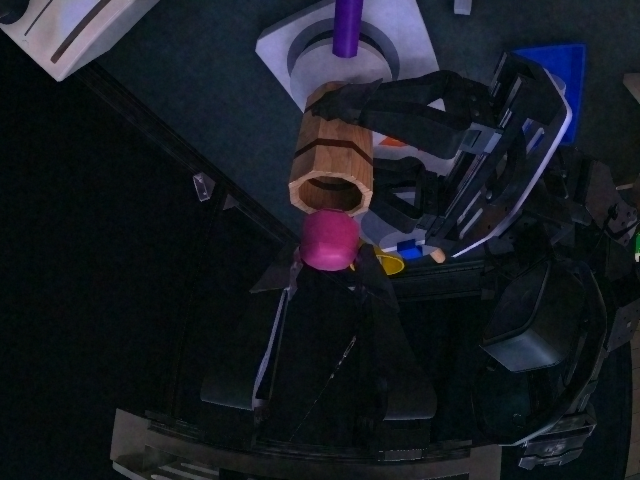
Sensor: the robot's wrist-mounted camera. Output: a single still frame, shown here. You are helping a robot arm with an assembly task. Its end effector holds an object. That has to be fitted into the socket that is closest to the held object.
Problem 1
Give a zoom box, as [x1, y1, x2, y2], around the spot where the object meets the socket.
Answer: [250, 150, 400, 300]
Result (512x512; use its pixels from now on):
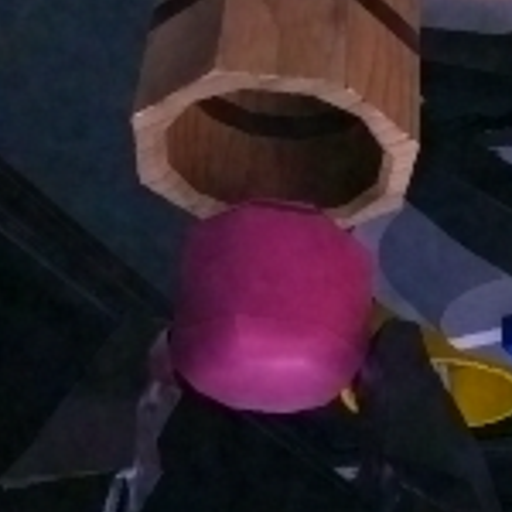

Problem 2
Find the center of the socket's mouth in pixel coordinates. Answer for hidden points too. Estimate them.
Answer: (271,164)

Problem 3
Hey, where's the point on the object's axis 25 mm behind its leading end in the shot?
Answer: (263,389)

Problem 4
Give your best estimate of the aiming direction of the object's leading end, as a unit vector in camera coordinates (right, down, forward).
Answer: [0.10, -0.90, 0.43]

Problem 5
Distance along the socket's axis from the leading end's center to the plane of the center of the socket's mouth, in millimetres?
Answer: 10.3 mm

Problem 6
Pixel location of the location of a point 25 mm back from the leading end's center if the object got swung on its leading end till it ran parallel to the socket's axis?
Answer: (262,387)

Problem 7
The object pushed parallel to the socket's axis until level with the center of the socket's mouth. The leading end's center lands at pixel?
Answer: (283,174)

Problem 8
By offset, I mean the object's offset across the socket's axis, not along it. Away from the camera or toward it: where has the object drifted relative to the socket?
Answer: Away from it

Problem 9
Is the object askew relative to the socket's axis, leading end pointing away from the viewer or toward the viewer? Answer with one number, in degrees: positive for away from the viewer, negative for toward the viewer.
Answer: -1

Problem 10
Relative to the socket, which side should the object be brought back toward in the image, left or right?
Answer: Left

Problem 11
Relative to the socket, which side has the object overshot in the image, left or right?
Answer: Right
